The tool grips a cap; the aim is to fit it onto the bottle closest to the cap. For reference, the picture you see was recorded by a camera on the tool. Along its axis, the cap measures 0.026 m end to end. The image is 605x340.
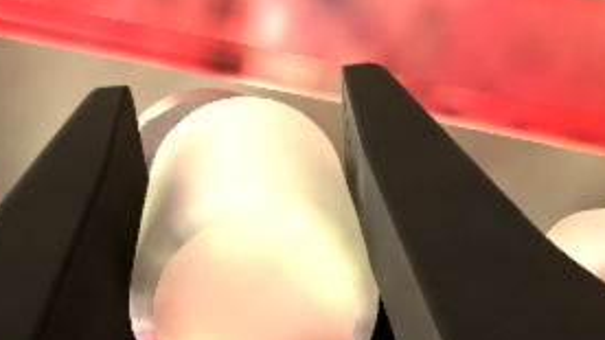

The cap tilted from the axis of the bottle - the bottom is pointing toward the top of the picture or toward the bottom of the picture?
Up
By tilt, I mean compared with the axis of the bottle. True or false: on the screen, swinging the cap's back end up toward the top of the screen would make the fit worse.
False
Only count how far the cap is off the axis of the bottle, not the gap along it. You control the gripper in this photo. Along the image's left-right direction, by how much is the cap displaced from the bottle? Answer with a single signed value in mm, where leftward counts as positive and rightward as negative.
-5 mm
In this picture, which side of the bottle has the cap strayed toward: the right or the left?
It has strayed toward the right.
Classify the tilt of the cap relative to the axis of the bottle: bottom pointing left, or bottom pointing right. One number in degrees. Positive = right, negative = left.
-2
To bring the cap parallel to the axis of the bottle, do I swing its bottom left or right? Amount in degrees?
2° right
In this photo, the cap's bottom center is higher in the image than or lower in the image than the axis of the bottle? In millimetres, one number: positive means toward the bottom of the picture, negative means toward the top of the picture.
+2
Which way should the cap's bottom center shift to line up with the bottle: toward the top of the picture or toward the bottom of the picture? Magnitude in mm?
2 mm up
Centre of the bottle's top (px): [196, 167]
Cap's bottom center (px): [245, 186]
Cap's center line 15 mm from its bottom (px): [250, 250]
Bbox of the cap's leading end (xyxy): [149, 92, 342, 276]
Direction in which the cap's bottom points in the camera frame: [-0.02, -0.25, 0.97]
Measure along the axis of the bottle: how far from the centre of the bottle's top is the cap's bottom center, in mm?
Unclear from nearly end-on: about 0 to 10 mm. A look from the side would help.
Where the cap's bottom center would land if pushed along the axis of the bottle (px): [246, 189]
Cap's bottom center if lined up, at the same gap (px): [193, 163]
